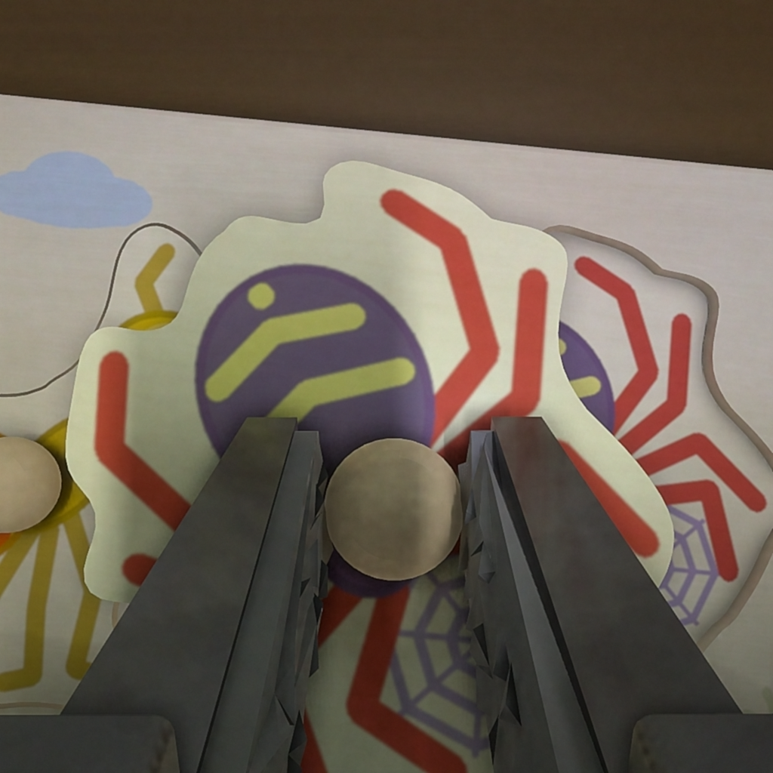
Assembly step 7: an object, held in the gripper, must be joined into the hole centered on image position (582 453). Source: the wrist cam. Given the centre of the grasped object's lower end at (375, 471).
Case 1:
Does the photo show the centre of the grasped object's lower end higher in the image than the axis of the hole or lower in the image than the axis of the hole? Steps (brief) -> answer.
Leading end at (375, 471), hole at (582, 453)
Gap along the axis ≈ 29.4 mm
Pushed straight in, it lands at (375, 467)
Its miss has a component of 13.9 px down in the image
Scale that way ≈ 7.0 px/mm
Offset = 13.9 / 7.0 = 2.0 mm
Final answer: lower

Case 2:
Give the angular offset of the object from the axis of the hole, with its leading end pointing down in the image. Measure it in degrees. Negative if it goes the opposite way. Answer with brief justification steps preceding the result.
Leading end at (375, 471)
10 mm back along its center line: (375, 466)
If it were straight, that would be at (375, 473)
The difference has a component of 7.1 px up in the image
At about 10.95 px/mm, that's 7.1 / 10.95 = 0.6 mm
Its rear end leans asin(0.6 / 10) = 3° that way, so its leading end points down in the image
Final answer: 3
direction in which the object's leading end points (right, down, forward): [-0.01, 0.16, 0.99]
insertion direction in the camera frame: [-0.01, 0.09, 1.00]
